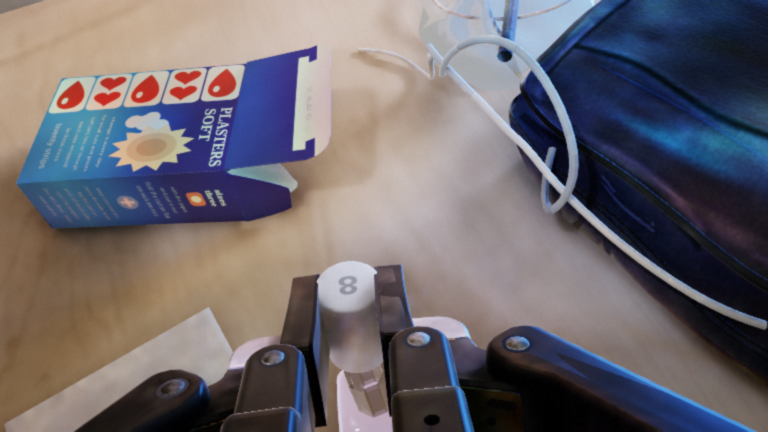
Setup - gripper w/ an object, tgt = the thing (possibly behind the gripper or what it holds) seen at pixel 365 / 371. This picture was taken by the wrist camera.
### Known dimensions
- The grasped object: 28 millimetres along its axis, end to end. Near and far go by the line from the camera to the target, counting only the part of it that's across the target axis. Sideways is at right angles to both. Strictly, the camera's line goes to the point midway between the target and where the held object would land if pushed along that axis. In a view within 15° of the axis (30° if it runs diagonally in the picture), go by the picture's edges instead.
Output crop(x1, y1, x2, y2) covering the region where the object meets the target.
crop(260, 252, 440, 432)
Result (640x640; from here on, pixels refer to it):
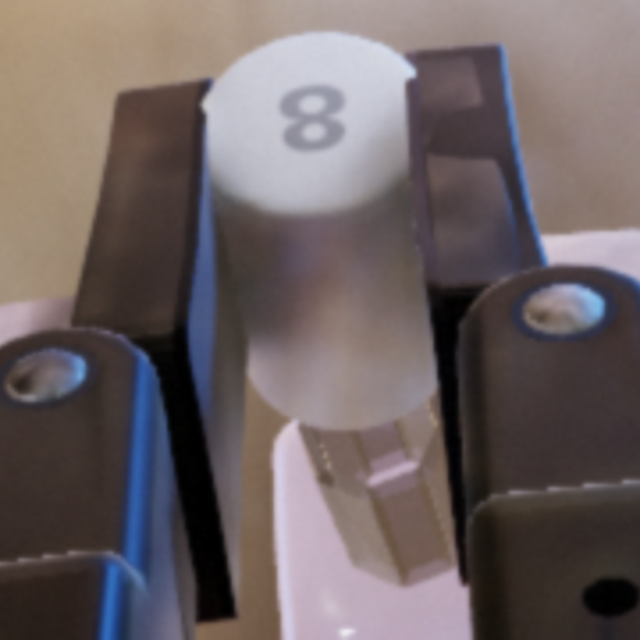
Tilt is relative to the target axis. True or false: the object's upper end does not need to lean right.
true
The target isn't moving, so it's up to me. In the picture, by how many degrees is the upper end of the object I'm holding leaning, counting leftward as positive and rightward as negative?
-6°
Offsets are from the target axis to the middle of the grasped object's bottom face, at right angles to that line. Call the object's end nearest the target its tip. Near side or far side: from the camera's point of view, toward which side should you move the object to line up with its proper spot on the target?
Near side
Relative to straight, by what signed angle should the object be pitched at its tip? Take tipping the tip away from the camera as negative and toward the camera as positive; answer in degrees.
-10°
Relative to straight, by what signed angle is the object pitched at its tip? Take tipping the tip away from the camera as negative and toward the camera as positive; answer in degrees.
+10°
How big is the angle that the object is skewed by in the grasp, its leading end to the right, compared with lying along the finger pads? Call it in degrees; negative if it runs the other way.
0
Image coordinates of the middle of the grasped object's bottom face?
(351, 334)
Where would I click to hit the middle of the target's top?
(374, 424)
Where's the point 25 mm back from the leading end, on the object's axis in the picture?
(316, 140)
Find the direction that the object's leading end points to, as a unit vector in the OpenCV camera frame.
[0.07, 0.71, 0.70]
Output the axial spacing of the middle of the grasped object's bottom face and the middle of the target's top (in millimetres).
15.8 mm
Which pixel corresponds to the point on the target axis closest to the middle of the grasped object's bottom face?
(348, 354)
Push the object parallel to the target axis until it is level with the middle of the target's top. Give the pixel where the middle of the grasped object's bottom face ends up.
(377, 405)
